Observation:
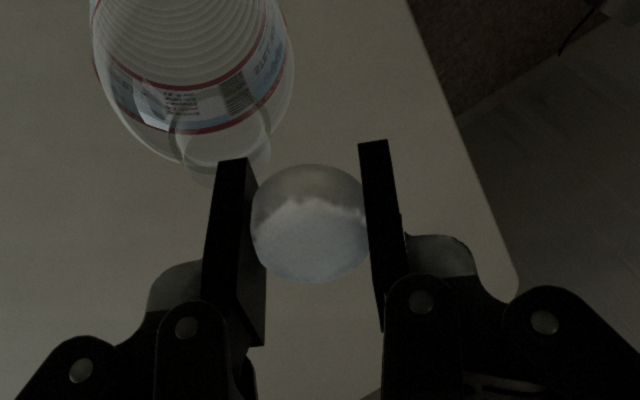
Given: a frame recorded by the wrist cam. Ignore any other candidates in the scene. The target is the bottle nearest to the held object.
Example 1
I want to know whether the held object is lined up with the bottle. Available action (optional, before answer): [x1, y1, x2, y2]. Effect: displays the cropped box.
[170, 50, 480, 360]
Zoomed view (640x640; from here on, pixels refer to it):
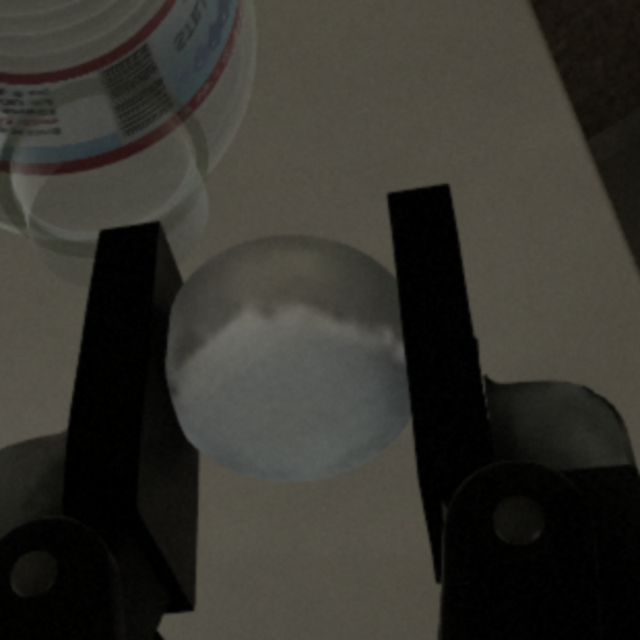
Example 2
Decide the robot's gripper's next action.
Swing the held object's tail end 16° to the right and 9° further from the camera, pivoting on its leading end. Shift the held object 14 mm to the left and 8 mm nearer to the camera. Then slide it straight on.
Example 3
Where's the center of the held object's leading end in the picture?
[291, 332]
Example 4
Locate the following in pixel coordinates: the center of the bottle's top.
[121, 220]
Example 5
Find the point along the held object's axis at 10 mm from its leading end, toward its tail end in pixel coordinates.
[291, 391]
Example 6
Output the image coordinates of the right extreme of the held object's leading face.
[411, 308]
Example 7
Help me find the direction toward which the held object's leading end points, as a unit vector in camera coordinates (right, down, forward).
[-0.02, -0.62, 0.78]
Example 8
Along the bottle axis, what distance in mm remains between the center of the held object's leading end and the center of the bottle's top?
21 mm
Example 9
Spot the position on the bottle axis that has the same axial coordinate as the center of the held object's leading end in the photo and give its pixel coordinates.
[158, 334]
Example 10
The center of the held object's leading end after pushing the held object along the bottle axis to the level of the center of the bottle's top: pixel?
[242, 224]
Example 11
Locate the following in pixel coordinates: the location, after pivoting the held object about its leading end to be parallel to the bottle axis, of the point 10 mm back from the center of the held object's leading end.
[319, 393]
